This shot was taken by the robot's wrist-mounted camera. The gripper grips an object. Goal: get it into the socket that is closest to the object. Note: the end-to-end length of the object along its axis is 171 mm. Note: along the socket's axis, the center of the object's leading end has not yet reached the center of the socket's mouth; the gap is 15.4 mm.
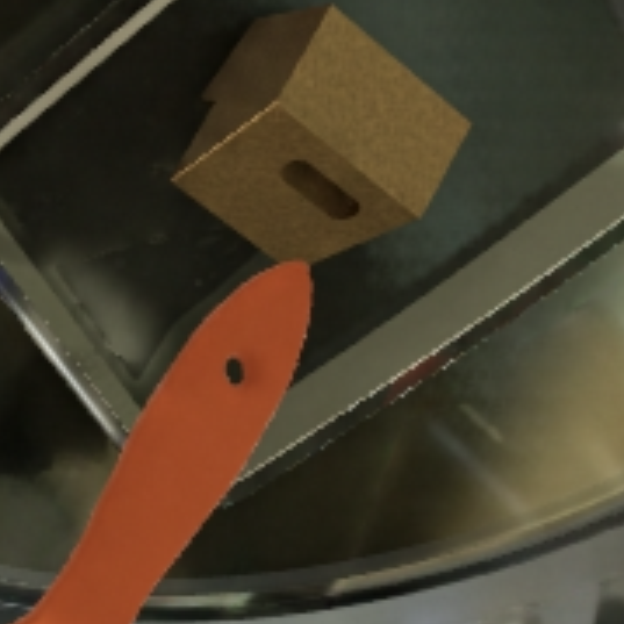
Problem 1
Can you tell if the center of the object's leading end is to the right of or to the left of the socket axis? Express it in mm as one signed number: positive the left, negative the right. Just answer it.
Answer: -3.6
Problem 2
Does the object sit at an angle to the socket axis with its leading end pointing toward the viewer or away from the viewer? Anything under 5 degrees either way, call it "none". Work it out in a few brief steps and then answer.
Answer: If it were straight, the object would be seen about 62° from end-on
It's seen about 64° from end-on
Its rear end leans 64 - 62 = 2° away from the viewer, so its leading end points toward the viewer
Final answer: none
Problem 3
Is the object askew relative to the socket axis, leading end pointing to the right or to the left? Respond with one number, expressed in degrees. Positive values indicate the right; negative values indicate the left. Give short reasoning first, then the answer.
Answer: Leading end at (299, 265)
50 mm back along its center line: (173, 471)
If it were straight, that would be at (184, 474)
The difference has a component of 10.8 px to the left
At about 5.1 px/mm, that's 10.8 / 5.1 = 2.1 mm
Its rear end leans asin(2.1 / 50) = 2° that way, so its leading end points to the right
Final answer: 2
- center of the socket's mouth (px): (319, 190)
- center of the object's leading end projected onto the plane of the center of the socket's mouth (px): (332, 203)
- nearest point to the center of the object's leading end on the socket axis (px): (285, 252)
